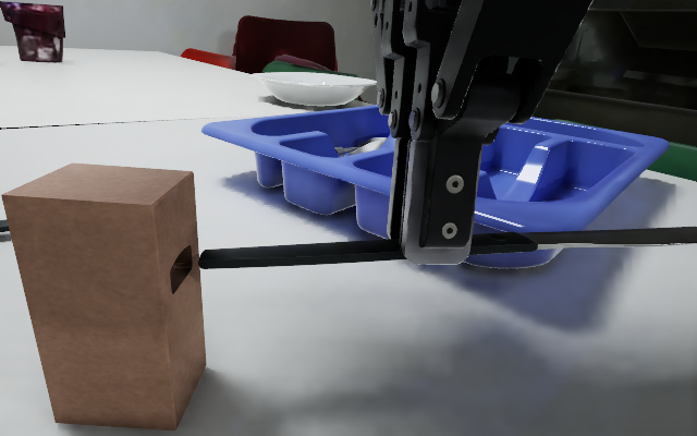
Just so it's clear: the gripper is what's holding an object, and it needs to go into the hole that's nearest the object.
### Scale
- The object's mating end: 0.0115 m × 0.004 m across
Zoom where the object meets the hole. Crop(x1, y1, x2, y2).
crop(120, 160, 330, 370)
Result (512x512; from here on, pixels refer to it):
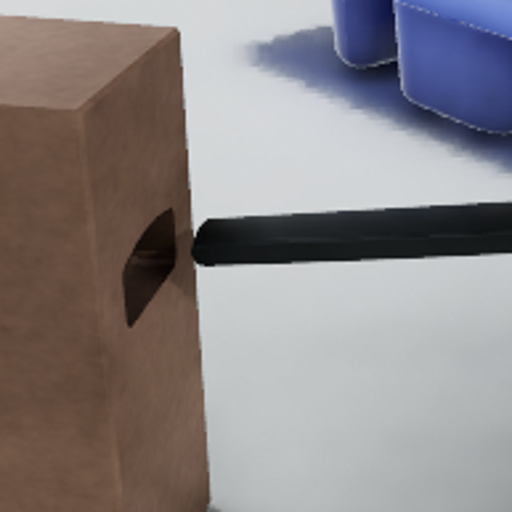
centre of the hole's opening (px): (151, 261)
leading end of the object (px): (194, 241)
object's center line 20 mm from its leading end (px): (351, 233)
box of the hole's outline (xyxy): [122, 209, 176, 325]
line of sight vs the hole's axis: 71°
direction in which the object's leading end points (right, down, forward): [-0.98, 0.04, -0.17]
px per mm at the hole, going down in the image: 8.2
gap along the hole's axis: 3.1 mm
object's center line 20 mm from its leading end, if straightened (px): (348, 252)
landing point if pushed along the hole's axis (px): (170, 239)

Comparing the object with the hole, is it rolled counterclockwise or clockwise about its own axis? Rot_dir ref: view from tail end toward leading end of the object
clockwise

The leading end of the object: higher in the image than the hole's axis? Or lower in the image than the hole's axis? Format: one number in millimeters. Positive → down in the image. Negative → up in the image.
-2.9

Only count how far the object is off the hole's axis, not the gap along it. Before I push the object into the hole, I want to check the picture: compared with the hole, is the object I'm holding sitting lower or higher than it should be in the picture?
higher

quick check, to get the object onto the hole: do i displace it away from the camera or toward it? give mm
toward the camera, 6.1 mm

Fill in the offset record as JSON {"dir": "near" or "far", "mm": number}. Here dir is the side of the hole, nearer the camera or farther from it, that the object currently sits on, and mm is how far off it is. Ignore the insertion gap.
{"dir": "far", "mm": 6.1}

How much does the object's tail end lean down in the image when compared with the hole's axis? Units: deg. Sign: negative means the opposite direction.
-7

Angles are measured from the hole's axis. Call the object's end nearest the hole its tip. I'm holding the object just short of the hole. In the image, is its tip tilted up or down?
Down

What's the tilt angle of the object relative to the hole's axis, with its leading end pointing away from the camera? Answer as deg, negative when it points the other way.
-9

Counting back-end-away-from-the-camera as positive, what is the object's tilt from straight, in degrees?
9 degrees
